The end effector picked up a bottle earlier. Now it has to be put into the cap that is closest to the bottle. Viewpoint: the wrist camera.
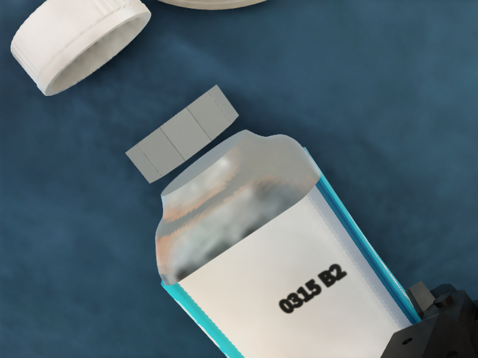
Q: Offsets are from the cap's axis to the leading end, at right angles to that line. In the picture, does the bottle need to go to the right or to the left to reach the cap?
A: It needs to go to the left.
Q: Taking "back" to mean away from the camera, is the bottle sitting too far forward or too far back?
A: too far forward
